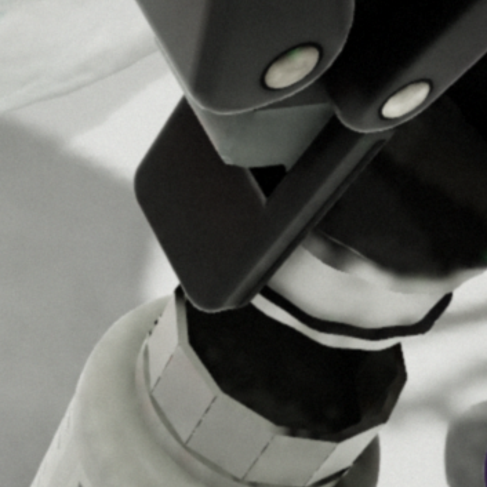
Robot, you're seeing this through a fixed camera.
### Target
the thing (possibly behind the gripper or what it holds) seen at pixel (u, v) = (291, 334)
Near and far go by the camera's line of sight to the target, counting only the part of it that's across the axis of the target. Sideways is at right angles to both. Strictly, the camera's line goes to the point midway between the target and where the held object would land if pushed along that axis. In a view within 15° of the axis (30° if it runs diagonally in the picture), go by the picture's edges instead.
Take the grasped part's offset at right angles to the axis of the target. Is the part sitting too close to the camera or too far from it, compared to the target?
Too far

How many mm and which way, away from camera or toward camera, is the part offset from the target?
8.5 mm away from the camera.

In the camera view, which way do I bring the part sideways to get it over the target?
To the right

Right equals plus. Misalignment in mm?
-4.9 mm

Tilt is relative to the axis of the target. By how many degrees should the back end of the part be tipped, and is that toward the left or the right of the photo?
5.2°, toward the left.

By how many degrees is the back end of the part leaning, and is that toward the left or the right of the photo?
5.2°, toward the right.

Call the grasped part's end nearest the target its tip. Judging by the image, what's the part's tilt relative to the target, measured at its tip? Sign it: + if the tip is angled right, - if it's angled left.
-5.2°
